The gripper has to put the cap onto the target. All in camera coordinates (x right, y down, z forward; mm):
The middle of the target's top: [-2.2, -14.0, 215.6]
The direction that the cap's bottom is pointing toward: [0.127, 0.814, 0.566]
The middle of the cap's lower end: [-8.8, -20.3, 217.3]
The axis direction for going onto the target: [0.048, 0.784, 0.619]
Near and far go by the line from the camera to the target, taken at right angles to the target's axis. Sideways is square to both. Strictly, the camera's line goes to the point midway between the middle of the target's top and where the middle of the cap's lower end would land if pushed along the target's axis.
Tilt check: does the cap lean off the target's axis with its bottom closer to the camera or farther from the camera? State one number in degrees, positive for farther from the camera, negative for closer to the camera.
-4
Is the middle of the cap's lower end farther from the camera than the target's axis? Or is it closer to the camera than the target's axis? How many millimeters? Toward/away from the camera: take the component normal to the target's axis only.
farther, 5.6 mm
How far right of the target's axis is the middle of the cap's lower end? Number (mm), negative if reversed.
-6.1
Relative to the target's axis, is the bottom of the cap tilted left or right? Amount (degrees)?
right, 4 deg
